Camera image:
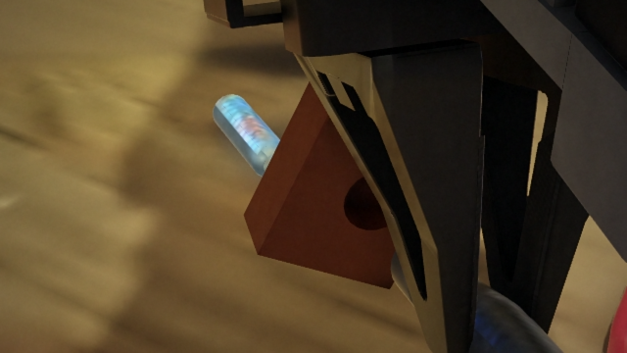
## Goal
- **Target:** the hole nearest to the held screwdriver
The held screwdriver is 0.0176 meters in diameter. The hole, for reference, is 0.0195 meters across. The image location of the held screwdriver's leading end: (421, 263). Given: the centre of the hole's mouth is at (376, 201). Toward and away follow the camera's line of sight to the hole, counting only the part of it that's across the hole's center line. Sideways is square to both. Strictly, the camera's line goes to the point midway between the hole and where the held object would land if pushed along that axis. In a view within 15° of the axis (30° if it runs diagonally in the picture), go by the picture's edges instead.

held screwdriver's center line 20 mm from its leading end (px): (453, 294)
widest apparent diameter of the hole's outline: 68 px
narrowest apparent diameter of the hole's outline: 55 px
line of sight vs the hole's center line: 36 degrees
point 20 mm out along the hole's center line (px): (398, 239)
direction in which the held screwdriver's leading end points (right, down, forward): [-0.29, -0.30, 0.91]
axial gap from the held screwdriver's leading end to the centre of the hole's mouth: 36 mm
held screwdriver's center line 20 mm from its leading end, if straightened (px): (448, 310)
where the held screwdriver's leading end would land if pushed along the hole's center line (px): (379, 190)

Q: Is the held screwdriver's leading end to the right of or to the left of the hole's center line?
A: right

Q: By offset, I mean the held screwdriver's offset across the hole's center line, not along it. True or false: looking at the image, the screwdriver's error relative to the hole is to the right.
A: True

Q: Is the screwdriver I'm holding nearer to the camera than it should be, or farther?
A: It's nearer than it should be.

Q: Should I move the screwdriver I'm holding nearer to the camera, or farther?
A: I should move it farther.

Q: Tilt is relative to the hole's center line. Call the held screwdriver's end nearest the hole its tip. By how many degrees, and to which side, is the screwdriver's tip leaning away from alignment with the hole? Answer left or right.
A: 8 degrees, left

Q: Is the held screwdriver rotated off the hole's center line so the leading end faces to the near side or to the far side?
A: far side

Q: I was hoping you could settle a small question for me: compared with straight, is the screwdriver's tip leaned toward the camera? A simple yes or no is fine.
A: No
